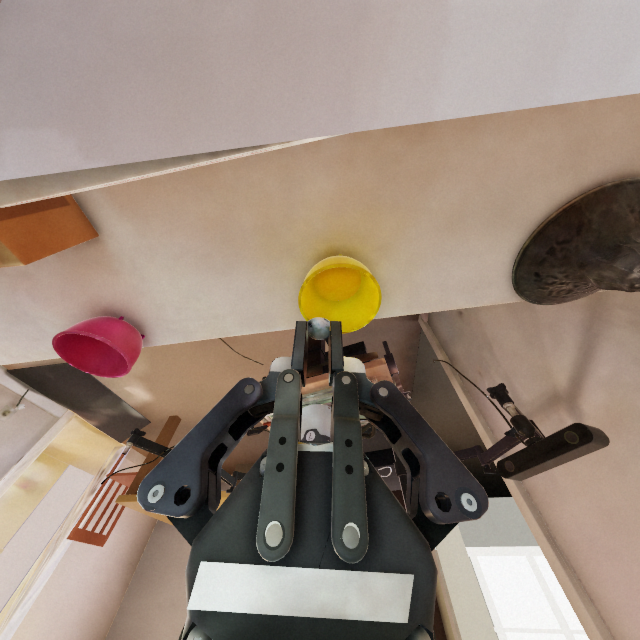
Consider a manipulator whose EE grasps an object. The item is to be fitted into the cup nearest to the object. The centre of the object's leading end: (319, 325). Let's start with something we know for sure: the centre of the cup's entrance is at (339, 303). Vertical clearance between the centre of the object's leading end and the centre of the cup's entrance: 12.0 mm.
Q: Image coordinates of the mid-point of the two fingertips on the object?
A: (319, 330)
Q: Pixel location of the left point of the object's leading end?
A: (306, 325)
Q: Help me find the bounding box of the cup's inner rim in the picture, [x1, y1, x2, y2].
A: [301, 267, 378, 331]
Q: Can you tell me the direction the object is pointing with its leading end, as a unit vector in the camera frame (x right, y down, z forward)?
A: [0.02, -0.67, 0.74]
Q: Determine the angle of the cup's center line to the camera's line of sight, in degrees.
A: 34°
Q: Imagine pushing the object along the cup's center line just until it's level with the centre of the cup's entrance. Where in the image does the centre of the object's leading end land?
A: (319, 314)
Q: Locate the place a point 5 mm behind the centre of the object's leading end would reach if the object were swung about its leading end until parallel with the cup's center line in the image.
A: (319, 330)
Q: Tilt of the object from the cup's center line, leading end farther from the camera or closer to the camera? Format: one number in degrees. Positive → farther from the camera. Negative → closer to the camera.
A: -4
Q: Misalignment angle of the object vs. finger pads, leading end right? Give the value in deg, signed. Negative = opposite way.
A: 0
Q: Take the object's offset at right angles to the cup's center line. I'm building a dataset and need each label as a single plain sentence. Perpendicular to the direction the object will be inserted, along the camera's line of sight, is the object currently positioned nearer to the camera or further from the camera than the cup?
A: It is positioned further from the camera.
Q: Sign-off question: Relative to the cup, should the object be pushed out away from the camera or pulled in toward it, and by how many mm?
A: In toward the camera, 9.8 mm
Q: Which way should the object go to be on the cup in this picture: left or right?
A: right
